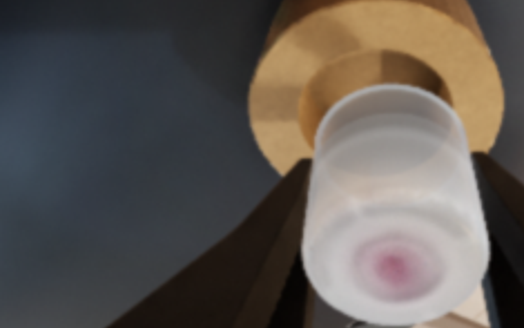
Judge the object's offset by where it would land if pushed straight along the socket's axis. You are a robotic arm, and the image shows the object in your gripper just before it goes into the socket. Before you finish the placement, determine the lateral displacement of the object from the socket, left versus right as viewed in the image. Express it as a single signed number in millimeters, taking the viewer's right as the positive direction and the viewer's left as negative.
+3.2 mm

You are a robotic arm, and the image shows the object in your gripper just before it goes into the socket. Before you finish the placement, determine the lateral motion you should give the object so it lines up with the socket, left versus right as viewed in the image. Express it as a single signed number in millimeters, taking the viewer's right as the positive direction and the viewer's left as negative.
-3.2 mm

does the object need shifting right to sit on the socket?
no

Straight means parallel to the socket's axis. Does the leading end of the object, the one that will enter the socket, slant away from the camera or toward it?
away

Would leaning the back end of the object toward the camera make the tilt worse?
Yes

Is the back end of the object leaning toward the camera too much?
Yes
